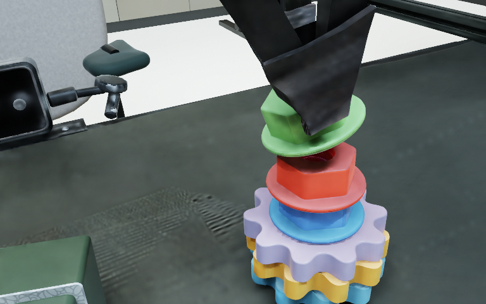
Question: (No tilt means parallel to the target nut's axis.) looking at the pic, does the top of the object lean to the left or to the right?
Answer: left

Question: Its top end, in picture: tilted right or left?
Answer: left

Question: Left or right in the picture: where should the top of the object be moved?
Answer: Right

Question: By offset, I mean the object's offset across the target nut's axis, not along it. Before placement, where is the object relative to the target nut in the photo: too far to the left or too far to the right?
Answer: It's too far to the left.

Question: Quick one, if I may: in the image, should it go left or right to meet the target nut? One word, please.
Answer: right

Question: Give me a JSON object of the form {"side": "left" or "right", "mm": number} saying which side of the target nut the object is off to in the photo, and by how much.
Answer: {"side": "left", "mm": 1.8}

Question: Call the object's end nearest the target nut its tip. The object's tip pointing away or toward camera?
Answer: away

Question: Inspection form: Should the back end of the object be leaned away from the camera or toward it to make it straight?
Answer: The back end should be leaned 4° away from the camera.
